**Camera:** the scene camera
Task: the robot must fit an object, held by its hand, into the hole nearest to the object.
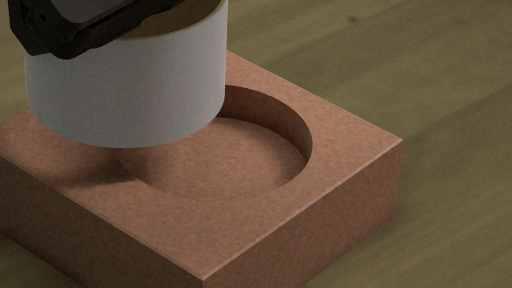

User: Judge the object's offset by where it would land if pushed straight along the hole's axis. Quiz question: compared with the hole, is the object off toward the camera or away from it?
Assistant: Away from it
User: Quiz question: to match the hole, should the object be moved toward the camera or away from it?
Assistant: Toward it
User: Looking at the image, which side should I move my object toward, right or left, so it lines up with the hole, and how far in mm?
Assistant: Right, 35.5 mm
